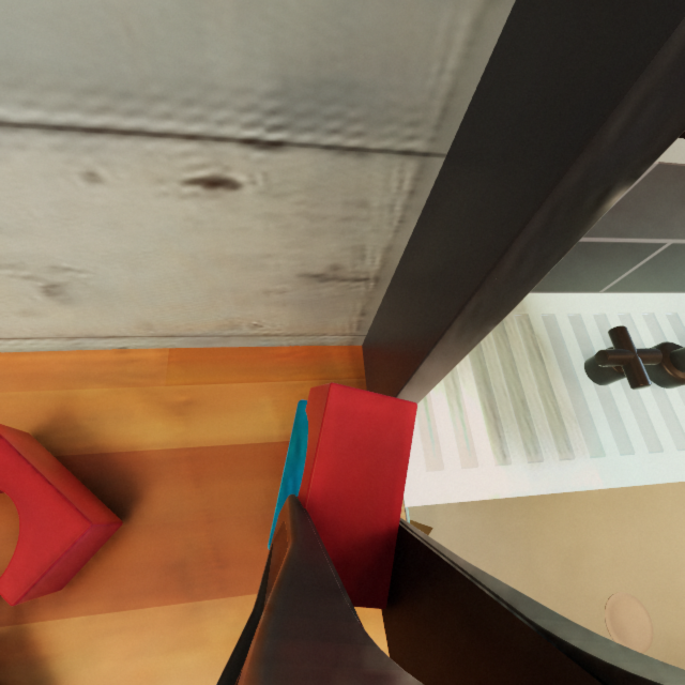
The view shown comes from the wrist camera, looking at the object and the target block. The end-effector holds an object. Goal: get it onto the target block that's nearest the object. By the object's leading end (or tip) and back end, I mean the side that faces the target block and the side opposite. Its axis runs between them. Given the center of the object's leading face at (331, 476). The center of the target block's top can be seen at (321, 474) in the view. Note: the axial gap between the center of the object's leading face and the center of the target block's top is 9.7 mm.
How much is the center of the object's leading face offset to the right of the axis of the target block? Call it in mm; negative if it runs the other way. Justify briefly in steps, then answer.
Leading end at (331, 476), target block at (321, 474)
Gap along the axis ≈ 9.7 mm
Pushed straight on, it lands at (328, 479)
Its miss has a component of 6.9 px right
Scale that way ≈ 2.57 px/mm
Offset = 6.9 / 2.57 = 2.7 mm
Answer: 2.7
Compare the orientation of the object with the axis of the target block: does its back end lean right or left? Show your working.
Leading end at (331, 476)
20 mm back along its center line: (348, 488)
If it were straight, that would be at (338, 470)
The difference has a component of 10.2 px right
At about 3.14 px/mm, that's 10.2 / 3.14 = 3.2 mm
Its back end leans asin(3.2 / 20) = 9° that way, so its leading end points left
Answer: Right
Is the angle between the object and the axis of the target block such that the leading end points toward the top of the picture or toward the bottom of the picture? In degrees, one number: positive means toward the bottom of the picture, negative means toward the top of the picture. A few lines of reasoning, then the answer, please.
Leading end at (331, 476)
20 mm back along its center line: (348, 488)
If it were straight, that would be at (338, 470)
The difference has a component of 16.9 px toward the bottom of the picture
At about 3.37 px/mm, that's 16.9 / 3.37 = 5.0 mm
Its back end leans asin(5.0 / 20) = 14° that way, so its leading end points toward the top of the picture
Answer: -14
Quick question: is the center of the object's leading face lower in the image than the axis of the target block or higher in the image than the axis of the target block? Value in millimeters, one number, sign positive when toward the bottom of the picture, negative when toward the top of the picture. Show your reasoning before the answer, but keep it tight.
Leading end at (331, 476), target block at (321, 474)
Gap along the axis ≈ 9.7 mm
Pushed straight on, it lands at (328, 479)
Its miss has a component of 4.6 px toward the bottom of the picture
Scale that way ≈ 2.73 px/mm
Offset = 4.6 / 2.73 = 1.7 mm
Answer: 1.7
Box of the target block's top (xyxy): [266, 398, 367, 564]
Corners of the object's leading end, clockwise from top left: (310, 386), (383, 404), (353, 571), (271, 561)
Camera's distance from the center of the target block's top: 15.5 cm
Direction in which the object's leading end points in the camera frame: [-0.30, 0.16, 0.94]
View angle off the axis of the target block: 8°
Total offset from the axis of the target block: 3.2 mm
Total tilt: 17°
